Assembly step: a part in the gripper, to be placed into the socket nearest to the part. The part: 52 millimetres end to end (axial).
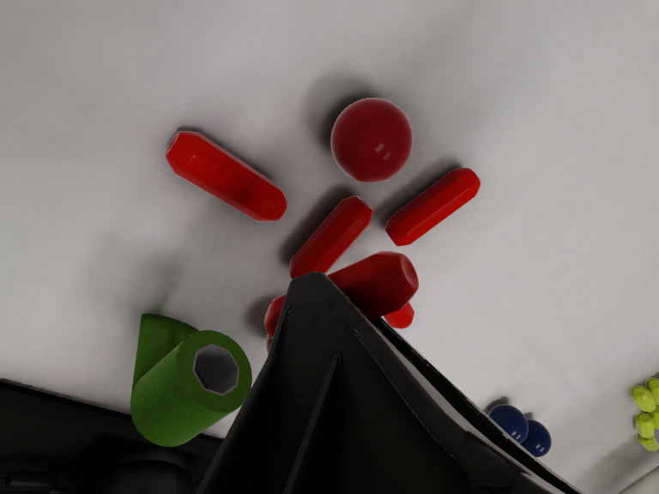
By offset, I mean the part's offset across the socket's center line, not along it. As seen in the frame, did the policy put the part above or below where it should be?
Below

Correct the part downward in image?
No

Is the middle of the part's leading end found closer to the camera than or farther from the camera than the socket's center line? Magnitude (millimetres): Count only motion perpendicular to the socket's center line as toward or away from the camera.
0.2 mm farther

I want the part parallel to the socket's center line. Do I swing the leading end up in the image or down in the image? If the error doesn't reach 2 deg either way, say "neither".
down

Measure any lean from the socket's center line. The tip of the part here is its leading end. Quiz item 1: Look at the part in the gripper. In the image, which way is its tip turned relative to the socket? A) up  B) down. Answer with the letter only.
A
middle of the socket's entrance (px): [217, 368]
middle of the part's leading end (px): [275, 326]
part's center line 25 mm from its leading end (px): [333, 302]
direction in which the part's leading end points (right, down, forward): [-0.79, 0.39, 0.48]
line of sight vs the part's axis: 50 deg
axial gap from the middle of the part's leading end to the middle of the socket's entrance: 35.0 mm
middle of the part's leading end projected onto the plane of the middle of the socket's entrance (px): [218, 369]
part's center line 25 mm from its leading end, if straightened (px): [325, 288]
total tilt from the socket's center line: 12 deg
